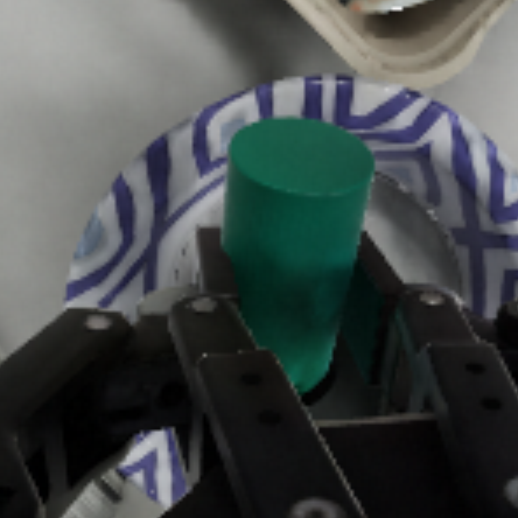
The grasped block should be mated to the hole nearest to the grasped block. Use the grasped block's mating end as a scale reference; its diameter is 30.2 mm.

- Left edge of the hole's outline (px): [211, 386]
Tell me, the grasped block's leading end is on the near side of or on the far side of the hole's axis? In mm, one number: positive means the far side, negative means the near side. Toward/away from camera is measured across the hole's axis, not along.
-0.4
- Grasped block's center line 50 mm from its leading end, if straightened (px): [233, 174]
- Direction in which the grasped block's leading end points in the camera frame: [-0.03, 0.84, 0.55]
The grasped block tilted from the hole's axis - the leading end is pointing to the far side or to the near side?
Far side
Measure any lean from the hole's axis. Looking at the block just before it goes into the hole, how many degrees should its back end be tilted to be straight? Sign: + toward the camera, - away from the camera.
-10°
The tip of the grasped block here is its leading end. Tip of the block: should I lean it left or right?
Right.
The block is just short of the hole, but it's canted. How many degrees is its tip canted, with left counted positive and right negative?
+15°
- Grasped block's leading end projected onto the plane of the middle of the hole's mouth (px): [274, 374]
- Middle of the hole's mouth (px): [274, 374]
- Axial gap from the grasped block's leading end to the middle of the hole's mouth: 7.2 mm
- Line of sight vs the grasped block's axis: 43°
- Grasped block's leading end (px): [270, 353]
